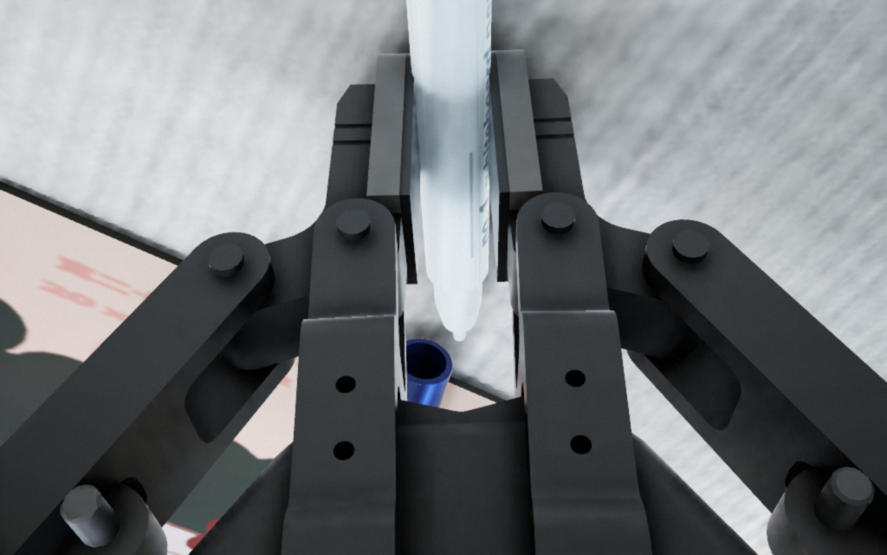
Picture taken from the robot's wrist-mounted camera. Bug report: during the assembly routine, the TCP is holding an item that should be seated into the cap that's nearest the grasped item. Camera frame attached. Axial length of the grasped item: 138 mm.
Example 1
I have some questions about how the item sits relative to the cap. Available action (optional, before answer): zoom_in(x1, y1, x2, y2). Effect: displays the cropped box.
zoom_in(370, 200, 570, 400)
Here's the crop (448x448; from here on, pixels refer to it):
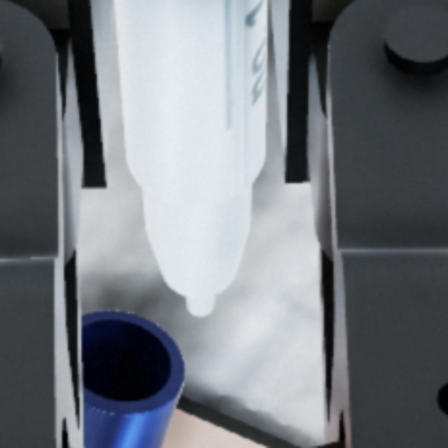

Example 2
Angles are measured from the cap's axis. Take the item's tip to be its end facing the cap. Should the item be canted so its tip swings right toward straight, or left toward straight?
Left

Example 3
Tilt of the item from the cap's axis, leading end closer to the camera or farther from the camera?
farther

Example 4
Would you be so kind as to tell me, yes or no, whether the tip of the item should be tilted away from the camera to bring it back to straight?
No

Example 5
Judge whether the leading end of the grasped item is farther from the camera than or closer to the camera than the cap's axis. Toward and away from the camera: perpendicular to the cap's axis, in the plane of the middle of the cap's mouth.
farther

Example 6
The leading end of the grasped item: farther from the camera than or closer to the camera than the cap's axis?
farther
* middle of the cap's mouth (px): [119, 360]
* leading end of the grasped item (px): [200, 305]
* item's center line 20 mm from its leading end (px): [196, 192]
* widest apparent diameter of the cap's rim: 107 px
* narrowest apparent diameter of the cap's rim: 79 px
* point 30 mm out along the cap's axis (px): [174, 161]
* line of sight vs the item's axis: 35°
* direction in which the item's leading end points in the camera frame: [0.03, 0.62, 0.79]
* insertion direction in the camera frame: [-0.20, 0.71, 0.68]
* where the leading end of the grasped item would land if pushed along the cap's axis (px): [189, 341]
